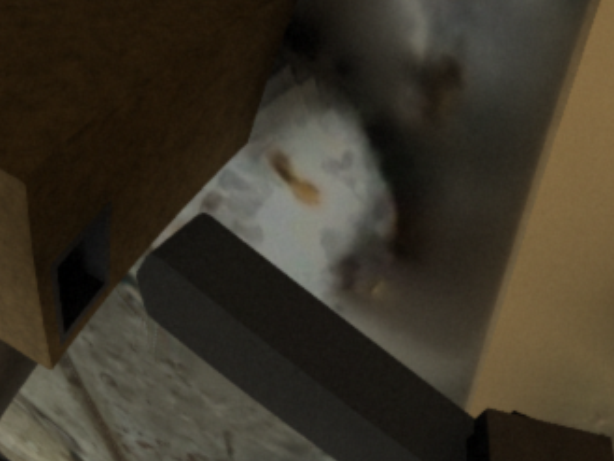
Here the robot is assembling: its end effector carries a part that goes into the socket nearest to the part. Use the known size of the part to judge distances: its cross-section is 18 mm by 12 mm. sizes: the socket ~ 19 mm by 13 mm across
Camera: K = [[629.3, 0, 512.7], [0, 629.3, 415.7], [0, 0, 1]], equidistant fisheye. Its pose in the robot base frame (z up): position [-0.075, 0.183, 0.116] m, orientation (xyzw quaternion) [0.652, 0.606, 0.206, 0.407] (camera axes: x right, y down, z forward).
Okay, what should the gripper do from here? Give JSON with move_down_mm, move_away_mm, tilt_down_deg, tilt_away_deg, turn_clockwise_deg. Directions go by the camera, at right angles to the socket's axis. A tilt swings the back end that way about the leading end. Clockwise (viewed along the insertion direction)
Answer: {"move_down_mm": 9.7, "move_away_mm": -0.9, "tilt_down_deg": -8, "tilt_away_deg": 5, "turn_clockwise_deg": 1}

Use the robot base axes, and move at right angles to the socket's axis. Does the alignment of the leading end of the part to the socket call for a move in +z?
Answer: Yes

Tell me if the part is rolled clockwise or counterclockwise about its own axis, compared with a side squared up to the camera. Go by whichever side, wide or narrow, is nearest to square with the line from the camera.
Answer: Clockwise

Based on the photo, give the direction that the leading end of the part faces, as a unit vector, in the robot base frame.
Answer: [-0.66, -0.73, -0.17]

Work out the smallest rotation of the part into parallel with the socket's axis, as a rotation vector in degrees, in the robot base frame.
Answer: [-7, 7, 0]
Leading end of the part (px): [160, 253]
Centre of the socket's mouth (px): [83, 276]
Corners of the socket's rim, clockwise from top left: [105, 214], [104, 283], [64, 334], [56, 267]
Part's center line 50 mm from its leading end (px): [392, 432]
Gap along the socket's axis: 10.6 mm
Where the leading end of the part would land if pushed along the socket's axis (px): [112, 226]
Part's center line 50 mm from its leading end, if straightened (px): [412, 393]
